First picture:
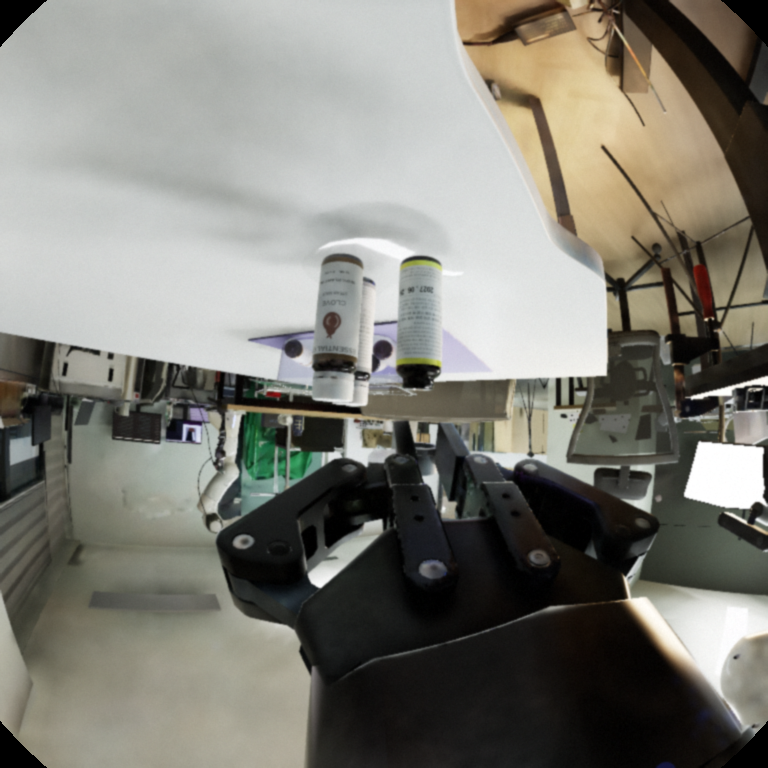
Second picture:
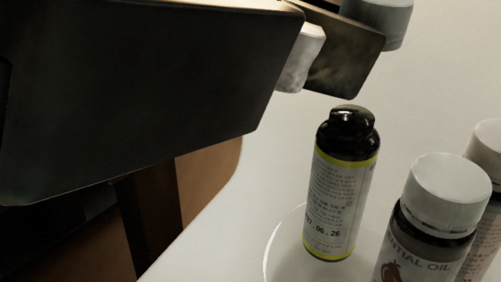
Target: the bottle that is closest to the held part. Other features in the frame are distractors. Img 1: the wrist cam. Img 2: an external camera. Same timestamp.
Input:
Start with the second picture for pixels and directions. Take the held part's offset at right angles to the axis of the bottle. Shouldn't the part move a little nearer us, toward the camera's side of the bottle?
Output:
Yes
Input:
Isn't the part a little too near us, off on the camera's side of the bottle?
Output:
No
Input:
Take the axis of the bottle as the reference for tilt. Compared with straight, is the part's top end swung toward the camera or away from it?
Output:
The top end is swung away from the camera.
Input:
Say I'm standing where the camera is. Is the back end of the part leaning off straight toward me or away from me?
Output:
Away
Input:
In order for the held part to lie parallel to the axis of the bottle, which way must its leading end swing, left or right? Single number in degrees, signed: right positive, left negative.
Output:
5
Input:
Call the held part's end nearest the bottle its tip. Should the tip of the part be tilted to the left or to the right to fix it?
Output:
The tip should be tilted to the right.
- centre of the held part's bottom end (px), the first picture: (418, 445)
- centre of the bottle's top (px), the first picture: (417, 389)
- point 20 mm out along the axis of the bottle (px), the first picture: (416, 428)
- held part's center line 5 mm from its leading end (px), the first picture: (418, 454)
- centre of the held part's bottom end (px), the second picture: (367, 37)
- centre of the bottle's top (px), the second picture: (352, 116)
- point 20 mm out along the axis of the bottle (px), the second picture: (361, 65)
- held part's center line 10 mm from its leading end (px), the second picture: (376, 6)
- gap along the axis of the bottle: 28.7 mm
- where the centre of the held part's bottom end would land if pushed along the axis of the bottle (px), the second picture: (352, 112)
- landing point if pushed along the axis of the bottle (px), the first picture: (421, 389)
